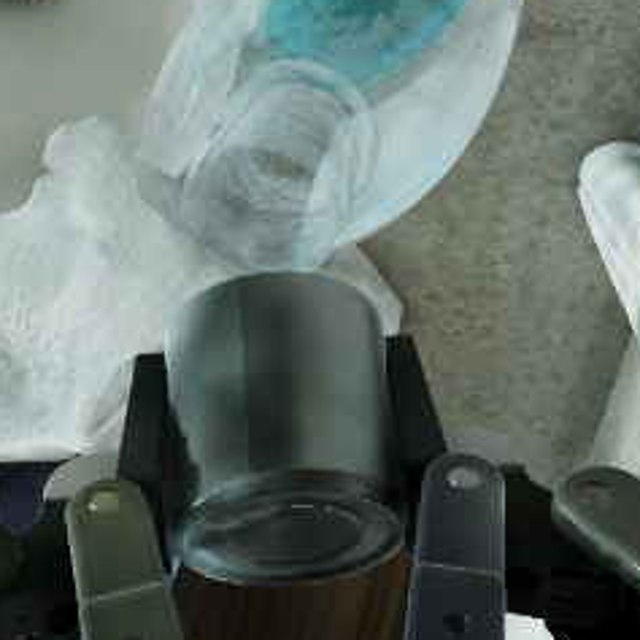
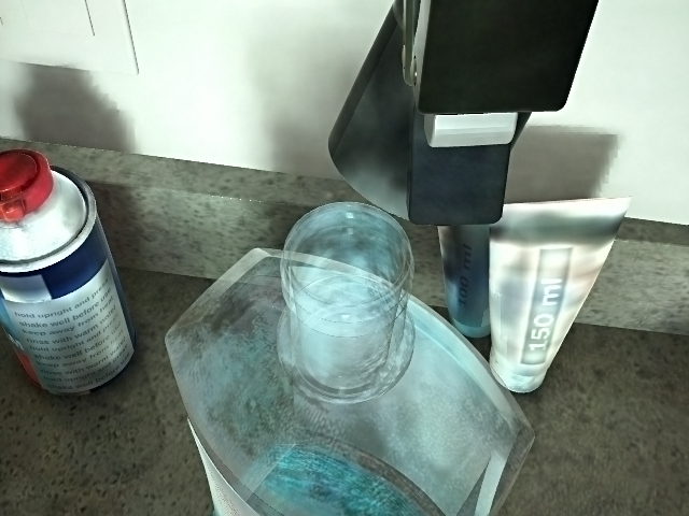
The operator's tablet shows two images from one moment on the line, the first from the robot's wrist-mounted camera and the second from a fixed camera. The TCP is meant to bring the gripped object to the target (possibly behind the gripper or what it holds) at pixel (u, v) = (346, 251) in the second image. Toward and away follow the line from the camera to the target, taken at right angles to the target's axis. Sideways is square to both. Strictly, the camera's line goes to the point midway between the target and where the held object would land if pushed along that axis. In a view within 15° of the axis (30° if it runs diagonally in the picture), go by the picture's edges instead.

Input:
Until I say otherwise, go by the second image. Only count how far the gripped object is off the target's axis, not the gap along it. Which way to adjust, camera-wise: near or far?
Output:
Near.
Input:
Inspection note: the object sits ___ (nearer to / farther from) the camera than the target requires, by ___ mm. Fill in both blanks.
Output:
Farther from, 8.6 mm
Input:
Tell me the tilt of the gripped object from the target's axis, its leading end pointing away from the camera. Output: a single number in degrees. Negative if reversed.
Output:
-16
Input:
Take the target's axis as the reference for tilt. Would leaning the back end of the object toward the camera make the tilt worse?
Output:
No
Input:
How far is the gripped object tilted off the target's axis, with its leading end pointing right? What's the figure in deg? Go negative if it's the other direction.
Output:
-20
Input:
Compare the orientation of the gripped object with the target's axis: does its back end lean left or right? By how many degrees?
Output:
Right, 20 deg
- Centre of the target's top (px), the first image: x=258, y=216
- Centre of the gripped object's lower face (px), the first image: x=274, y=336
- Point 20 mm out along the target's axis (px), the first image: x=236, y=260
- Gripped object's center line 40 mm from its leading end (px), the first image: x=290, y=530
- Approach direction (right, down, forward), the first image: [0.19, -0.44, 0.88]
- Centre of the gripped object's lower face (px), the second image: x=405, y=171
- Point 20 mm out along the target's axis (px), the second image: x=347, y=203
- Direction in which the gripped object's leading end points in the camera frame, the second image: [-0.36, 0.73, 0.58]
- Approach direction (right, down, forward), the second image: [0.00, 0.59, 0.81]
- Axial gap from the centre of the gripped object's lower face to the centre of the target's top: 23.2 mm
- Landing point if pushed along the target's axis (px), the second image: x=401, y=227
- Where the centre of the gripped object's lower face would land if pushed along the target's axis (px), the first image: x=295, y=278
